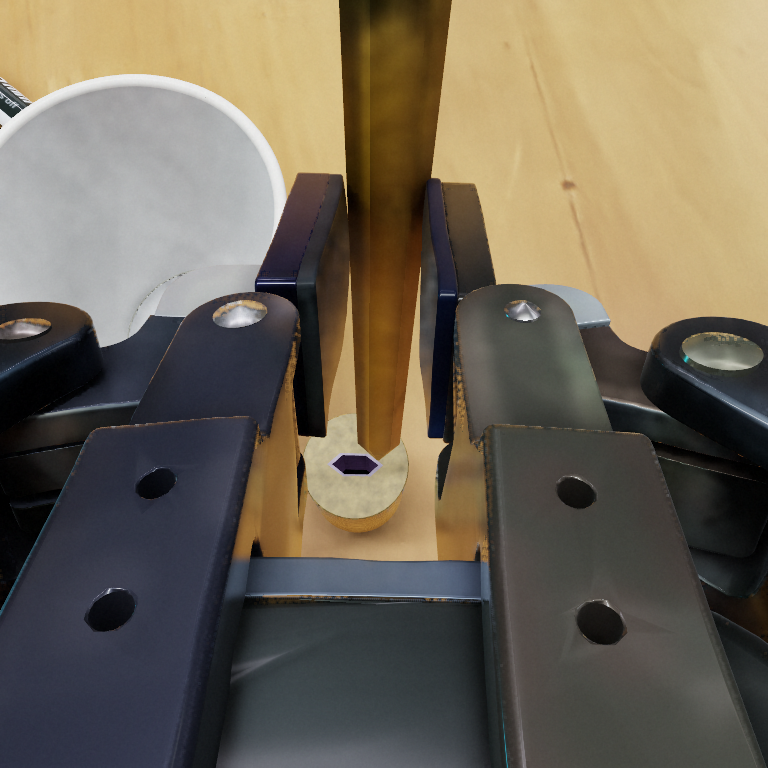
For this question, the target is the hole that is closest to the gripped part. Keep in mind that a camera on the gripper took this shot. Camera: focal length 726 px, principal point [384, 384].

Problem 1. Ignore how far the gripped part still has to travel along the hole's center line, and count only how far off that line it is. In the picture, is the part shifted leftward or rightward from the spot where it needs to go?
It's shifted rightward.
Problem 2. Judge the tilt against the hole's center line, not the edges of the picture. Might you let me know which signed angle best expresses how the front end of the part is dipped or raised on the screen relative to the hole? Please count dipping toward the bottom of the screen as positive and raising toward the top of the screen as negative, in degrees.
+8°
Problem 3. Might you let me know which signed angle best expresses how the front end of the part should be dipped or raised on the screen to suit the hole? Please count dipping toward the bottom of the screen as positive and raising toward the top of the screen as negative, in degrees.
-8°
